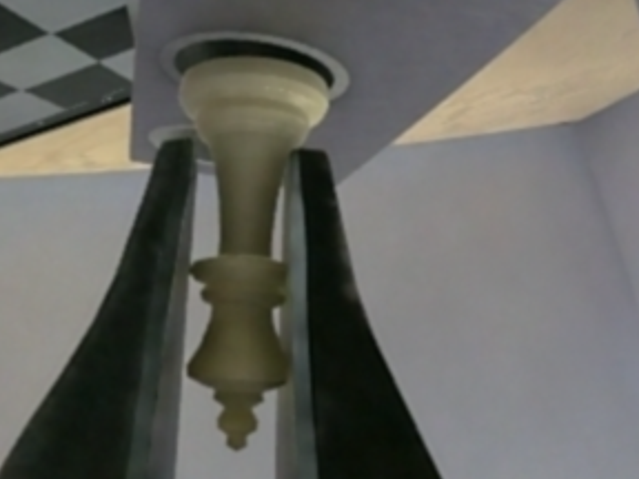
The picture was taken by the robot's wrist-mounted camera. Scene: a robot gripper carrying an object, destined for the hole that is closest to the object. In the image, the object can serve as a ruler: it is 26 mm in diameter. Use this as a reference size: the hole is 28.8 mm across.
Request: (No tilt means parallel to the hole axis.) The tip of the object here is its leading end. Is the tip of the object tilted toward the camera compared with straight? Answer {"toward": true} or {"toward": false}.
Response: {"toward": false}
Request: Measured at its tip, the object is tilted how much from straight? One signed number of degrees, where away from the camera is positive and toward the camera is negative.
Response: +2°
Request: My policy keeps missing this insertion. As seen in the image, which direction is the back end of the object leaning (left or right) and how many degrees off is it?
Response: Right, 4 degrees
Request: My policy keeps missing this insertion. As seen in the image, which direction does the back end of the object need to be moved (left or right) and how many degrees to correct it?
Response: Left, 4 degrees
